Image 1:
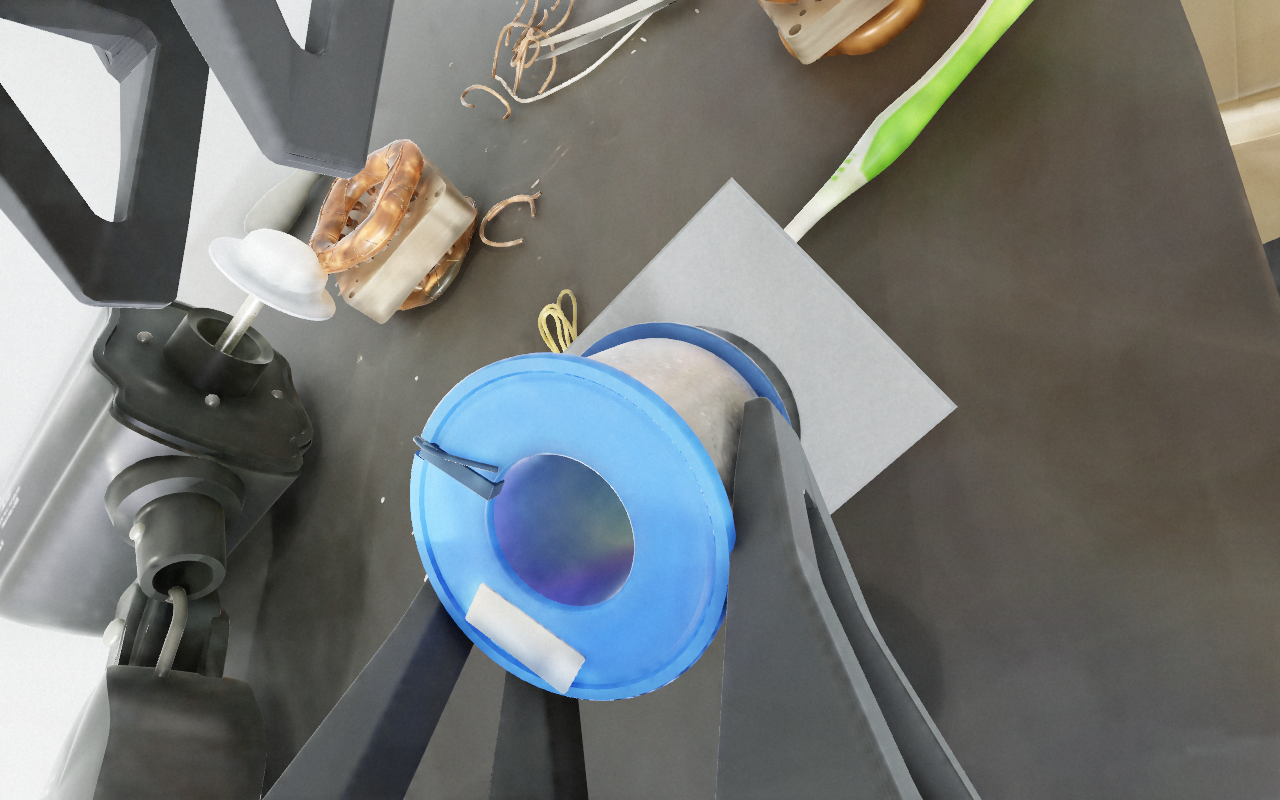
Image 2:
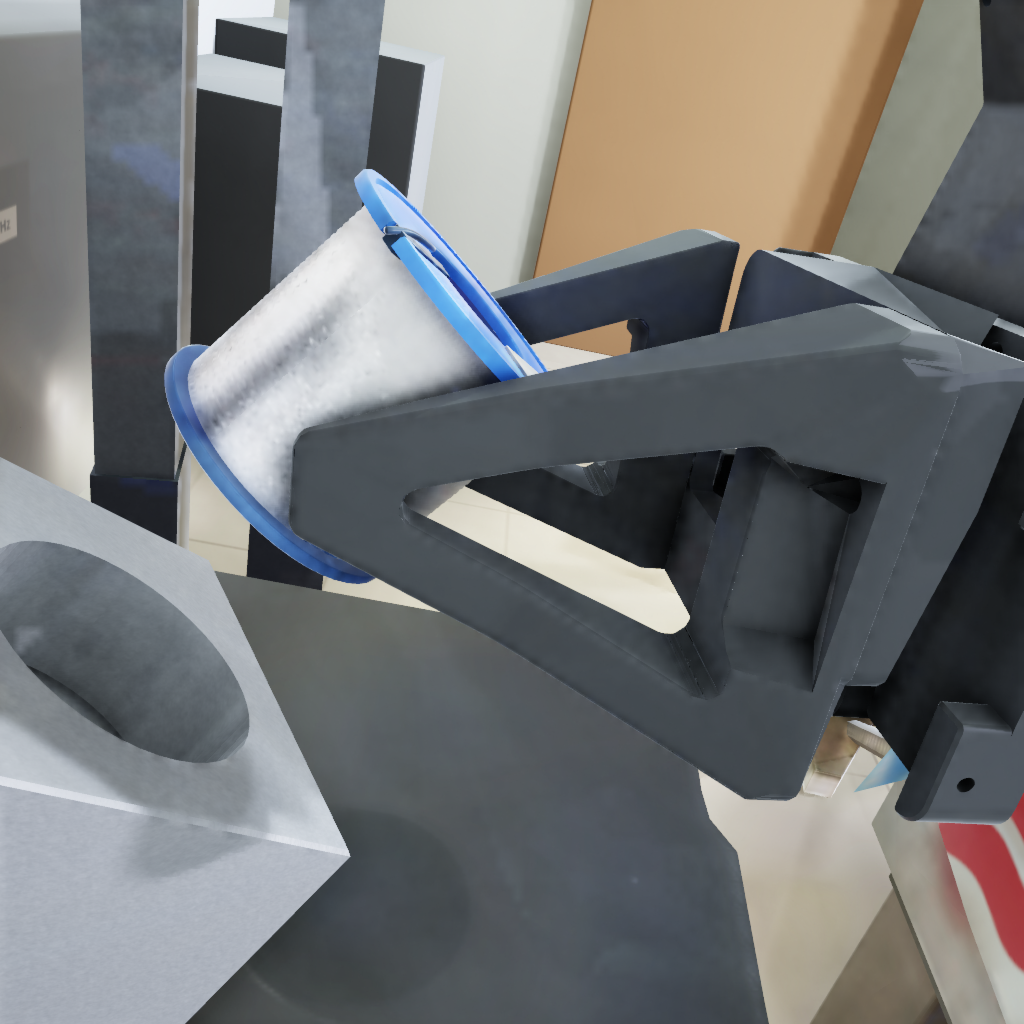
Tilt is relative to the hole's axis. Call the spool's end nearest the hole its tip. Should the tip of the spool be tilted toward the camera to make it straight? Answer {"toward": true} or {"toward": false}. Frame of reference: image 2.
{"toward": true}
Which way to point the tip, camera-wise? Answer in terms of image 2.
Toward the camera.
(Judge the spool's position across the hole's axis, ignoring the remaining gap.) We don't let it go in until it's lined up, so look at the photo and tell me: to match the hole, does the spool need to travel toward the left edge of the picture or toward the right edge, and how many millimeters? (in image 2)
Toward the right edge, 1.9 mm
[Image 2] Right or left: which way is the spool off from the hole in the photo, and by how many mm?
Left, 1.9 mm
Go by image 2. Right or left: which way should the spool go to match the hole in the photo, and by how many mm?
Right, 1.9 mm
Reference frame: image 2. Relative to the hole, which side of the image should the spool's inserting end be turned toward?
Right
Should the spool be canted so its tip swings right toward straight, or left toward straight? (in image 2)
Right
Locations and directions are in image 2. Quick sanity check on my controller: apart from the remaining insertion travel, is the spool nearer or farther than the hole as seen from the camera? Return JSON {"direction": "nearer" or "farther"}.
{"direction": "farther"}
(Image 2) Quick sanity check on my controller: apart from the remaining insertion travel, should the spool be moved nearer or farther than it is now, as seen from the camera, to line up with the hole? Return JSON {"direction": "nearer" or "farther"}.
{"direction": "nearer"}
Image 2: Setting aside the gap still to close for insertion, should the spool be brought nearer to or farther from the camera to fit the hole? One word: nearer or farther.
nearer
